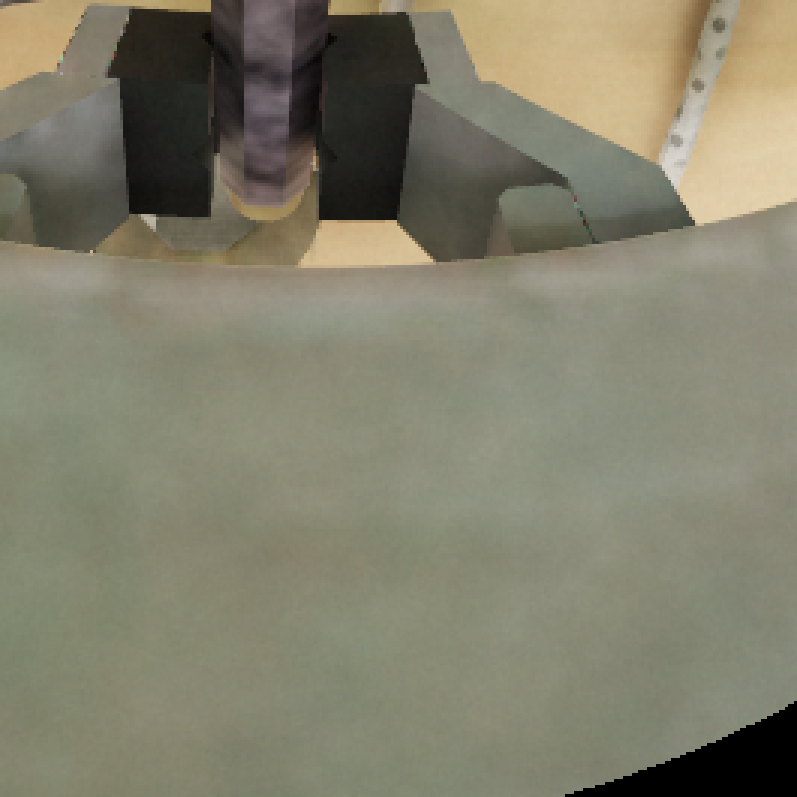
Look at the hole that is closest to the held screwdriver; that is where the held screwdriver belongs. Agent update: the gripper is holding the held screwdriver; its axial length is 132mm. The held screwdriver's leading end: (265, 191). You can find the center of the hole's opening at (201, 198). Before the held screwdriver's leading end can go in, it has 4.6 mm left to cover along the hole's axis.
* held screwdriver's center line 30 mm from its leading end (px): (268, 64)
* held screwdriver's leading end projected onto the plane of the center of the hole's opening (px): (265, 204)

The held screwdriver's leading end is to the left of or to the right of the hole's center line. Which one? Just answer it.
right

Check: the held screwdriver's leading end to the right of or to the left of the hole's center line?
right

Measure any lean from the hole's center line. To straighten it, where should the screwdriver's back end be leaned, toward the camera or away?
It should be leaned toward the camera.

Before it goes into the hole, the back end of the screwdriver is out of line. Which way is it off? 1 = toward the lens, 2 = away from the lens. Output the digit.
2

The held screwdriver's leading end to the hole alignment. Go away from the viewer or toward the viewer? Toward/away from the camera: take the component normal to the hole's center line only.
away
